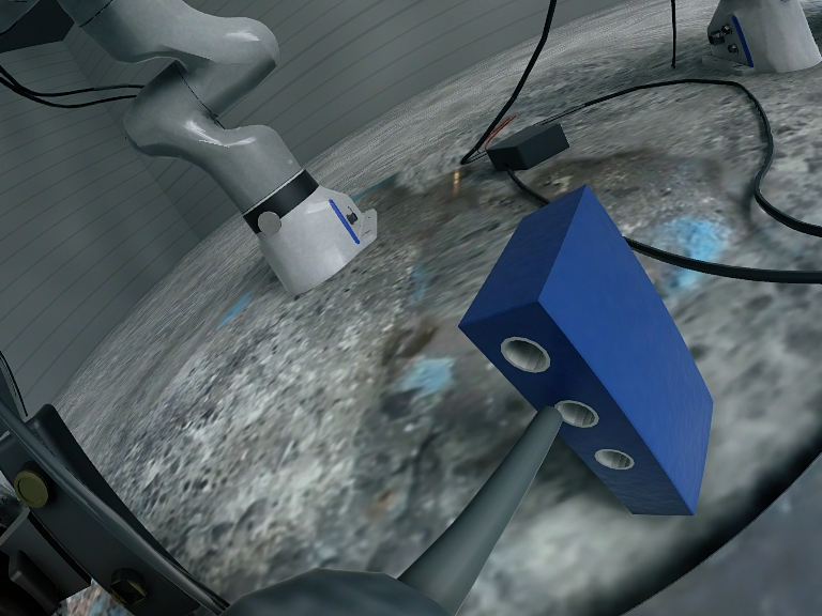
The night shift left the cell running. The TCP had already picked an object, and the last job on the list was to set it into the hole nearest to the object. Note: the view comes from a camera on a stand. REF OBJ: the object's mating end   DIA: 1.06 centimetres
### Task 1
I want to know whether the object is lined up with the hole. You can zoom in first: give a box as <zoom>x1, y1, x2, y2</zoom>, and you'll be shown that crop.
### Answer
<zoom>460, 360, 630, 530</zoom>
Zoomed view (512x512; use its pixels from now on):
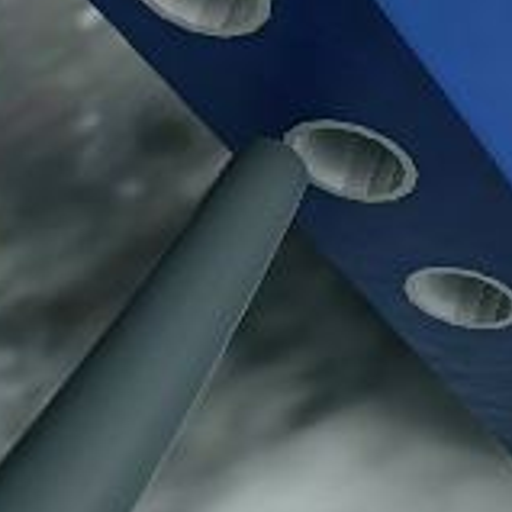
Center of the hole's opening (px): (349, 162)
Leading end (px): (271, 167)
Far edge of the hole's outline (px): (337, 189)
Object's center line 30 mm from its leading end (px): (119, 411)
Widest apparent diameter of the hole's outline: 115 px
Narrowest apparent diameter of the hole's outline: 60 px
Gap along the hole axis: 3.6 mm
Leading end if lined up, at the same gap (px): (337, 194)
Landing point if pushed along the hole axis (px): (284, 136)
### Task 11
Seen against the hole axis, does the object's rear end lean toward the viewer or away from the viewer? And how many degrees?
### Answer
Toward, 13.3 degrees
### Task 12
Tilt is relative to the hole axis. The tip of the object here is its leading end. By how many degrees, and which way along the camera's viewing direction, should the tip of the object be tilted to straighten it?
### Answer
13.3° toward the camera
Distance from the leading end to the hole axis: 6.8 mm
